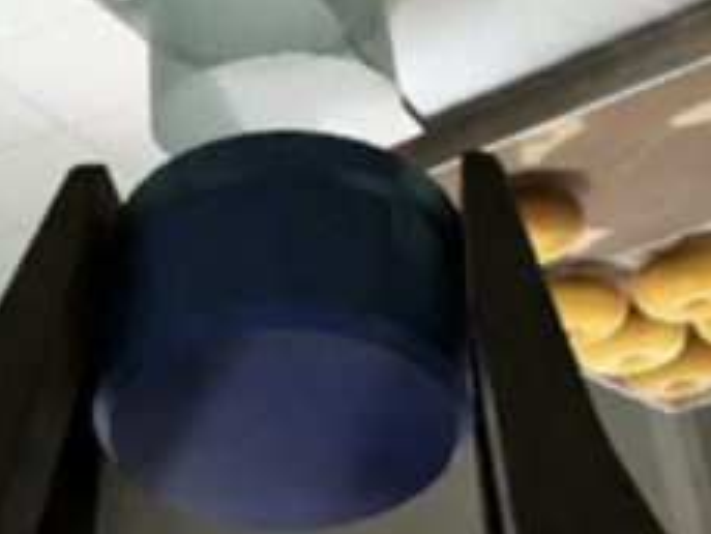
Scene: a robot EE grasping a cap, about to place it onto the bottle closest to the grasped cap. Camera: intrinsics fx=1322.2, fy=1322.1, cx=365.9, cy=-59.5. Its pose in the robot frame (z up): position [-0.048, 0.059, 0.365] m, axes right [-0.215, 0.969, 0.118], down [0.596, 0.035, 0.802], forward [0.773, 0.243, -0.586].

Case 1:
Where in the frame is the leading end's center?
x=290, y=257

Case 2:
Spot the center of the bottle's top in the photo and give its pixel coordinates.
x=277, y=120

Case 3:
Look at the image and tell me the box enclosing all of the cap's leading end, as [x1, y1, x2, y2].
[111, 131, 467, 364]

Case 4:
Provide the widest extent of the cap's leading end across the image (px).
356

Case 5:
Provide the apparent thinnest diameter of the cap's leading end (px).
234

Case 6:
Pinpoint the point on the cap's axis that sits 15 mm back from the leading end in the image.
x=286, y=388

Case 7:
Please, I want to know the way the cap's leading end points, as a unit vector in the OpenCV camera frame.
[-0.02, -0.60, 0.80]

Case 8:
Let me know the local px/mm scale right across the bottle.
9.7

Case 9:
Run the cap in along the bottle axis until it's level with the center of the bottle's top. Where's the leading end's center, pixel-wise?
x=279, y=136

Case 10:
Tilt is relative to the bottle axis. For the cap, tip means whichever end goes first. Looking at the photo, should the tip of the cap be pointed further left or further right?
It should be pointed further left.

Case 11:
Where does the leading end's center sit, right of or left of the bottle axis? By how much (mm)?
0.1 mm right

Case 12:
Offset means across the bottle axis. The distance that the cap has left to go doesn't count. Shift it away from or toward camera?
Toward

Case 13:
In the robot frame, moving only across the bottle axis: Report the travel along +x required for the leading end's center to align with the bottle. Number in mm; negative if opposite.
-3.4

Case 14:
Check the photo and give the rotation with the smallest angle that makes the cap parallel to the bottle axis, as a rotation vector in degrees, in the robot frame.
[-9, 16, 0]

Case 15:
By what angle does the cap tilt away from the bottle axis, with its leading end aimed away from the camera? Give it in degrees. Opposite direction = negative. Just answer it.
+17

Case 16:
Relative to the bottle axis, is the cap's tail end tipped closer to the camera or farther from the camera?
Closer

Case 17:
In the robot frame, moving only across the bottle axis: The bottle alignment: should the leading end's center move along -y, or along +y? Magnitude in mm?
0.8 mm -y
